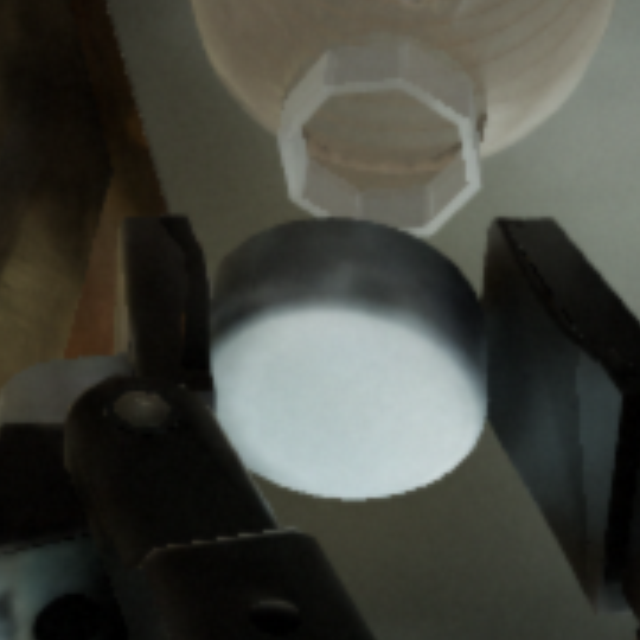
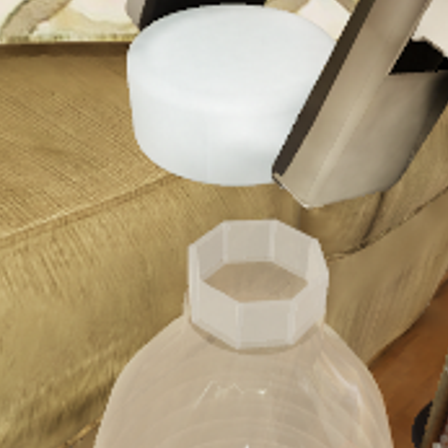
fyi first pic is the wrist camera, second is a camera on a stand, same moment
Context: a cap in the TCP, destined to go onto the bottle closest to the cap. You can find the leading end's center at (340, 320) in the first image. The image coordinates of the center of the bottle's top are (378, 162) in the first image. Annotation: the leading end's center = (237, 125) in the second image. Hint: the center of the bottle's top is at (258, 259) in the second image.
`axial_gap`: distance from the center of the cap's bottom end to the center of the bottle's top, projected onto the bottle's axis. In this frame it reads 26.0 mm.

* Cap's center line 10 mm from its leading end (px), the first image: (335, 387)
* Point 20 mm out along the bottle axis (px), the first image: (371, 263)
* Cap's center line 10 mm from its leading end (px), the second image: (236, 65)
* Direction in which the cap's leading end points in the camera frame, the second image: [-0.04, 0.77, 0.64]
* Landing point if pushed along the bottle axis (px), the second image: (231, 259)
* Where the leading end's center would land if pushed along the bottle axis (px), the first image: (352, 184)

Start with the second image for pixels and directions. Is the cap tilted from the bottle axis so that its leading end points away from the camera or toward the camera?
Away

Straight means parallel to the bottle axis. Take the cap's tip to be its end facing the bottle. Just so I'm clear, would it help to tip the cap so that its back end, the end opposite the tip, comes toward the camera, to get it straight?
No

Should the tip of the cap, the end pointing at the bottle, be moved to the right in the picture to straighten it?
No

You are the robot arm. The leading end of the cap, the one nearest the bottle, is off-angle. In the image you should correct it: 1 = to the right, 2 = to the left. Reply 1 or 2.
2
